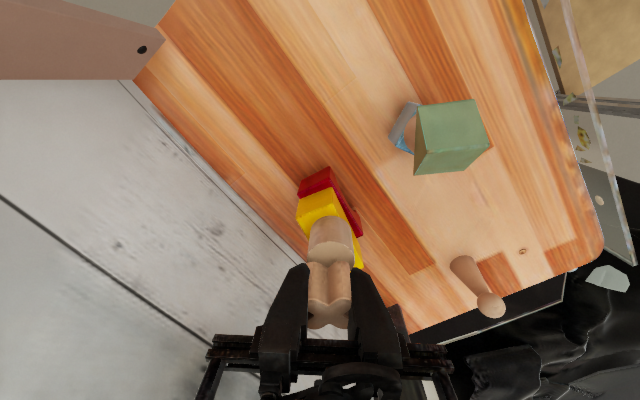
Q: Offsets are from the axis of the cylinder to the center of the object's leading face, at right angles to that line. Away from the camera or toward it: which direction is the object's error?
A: Away from the camera.

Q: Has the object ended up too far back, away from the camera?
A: Yes

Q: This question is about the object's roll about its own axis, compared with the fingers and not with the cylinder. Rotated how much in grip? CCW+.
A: +7°

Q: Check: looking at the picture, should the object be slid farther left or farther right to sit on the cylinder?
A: Farther right

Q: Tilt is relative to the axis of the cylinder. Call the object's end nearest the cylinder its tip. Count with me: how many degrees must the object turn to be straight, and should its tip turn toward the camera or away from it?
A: 5 degrees, away from the camera.
